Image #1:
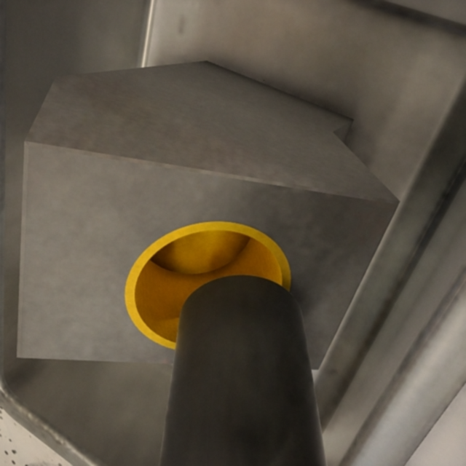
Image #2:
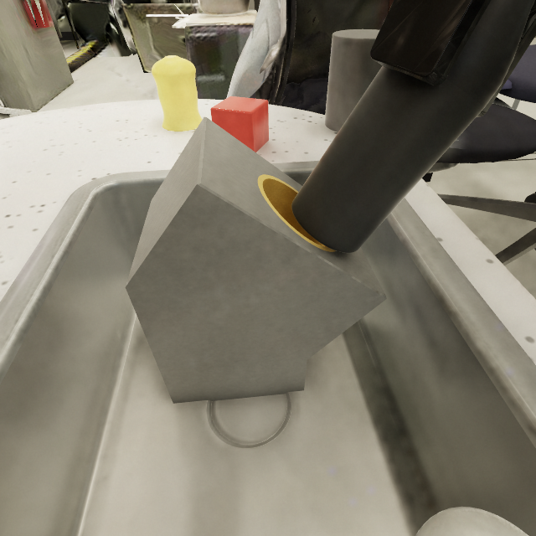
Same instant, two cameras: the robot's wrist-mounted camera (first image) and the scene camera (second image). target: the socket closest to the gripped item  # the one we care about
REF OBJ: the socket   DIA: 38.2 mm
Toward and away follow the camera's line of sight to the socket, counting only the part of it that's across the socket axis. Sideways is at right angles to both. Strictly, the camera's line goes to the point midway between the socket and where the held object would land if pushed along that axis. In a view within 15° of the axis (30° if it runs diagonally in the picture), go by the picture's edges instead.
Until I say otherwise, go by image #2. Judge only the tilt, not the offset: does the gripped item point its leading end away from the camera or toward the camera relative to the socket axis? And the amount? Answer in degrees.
Away, 7.9°

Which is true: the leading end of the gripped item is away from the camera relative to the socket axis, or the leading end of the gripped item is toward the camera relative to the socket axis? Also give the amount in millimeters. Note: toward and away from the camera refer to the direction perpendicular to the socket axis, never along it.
Toward, 0.1 mm

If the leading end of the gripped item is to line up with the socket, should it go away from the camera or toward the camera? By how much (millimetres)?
Away, 0.1 mm

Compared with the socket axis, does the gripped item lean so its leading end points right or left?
Right

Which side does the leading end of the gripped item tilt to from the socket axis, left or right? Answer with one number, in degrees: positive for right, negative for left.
7.1

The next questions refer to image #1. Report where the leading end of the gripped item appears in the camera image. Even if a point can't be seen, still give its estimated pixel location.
(240, 320)

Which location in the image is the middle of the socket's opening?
(210, 292)

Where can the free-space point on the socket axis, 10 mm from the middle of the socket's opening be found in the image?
(216, 319)

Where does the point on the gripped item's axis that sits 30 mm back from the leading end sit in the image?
(242, 420)

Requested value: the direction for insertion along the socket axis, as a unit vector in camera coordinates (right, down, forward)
[-0.18, -0.54, 0.82]

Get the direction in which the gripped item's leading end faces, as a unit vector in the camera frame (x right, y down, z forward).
[0.01, -0.55, 0.83]

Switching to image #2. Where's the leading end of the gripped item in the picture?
(324, 225)

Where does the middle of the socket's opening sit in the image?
(300, 211)

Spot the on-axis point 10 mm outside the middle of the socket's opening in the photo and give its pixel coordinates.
(317, 193)

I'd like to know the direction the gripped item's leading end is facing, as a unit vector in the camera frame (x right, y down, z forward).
[-0.47, 0.67, 0.58]

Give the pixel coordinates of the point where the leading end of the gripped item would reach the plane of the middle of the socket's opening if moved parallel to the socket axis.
(319, 230)

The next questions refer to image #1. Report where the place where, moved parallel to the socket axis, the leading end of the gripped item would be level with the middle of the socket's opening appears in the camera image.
(238, 312)

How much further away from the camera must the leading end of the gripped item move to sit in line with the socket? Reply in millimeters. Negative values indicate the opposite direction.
-9.2

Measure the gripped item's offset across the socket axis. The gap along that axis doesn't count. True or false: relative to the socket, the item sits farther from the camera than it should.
True
